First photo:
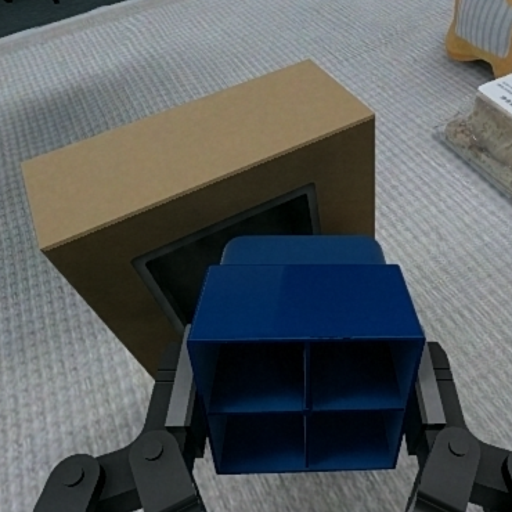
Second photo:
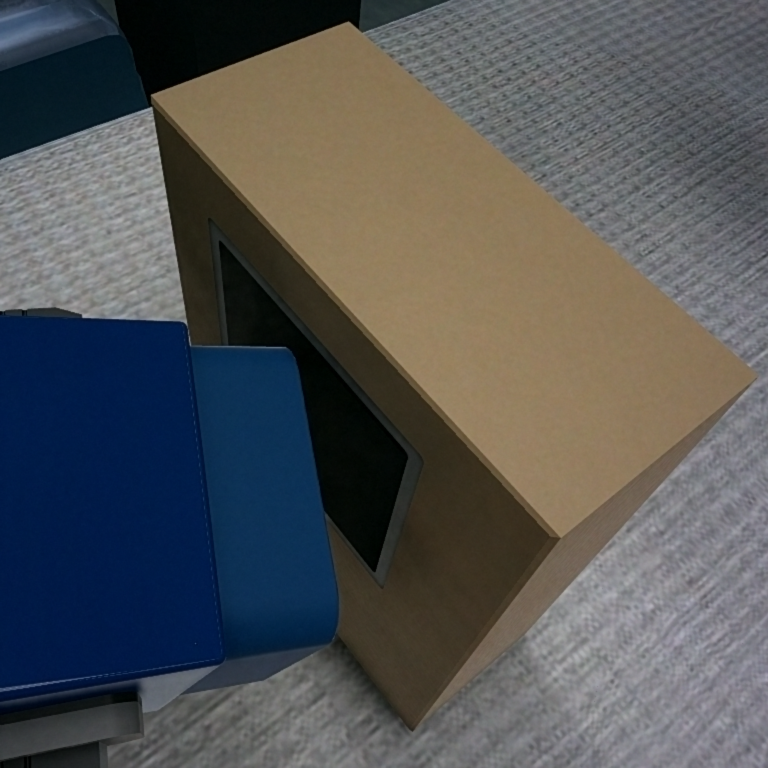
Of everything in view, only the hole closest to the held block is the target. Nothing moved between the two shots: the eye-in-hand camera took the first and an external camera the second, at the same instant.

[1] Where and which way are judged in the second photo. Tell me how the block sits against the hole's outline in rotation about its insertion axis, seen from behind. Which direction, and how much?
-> Clockwise, 11 degrees

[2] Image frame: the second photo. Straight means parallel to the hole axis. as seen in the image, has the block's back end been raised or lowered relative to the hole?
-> it's been raised.

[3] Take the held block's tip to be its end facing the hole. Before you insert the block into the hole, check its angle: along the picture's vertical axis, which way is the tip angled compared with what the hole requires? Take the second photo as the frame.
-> Down

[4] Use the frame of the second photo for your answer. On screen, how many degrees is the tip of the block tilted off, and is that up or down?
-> 28°, down

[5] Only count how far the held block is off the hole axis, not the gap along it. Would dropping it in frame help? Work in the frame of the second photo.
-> No

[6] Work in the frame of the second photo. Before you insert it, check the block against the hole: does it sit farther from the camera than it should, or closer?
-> Closer

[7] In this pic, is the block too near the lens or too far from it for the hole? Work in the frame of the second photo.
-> Too near

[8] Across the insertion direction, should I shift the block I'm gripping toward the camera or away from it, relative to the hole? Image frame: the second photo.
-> I should shift it away from the camera.
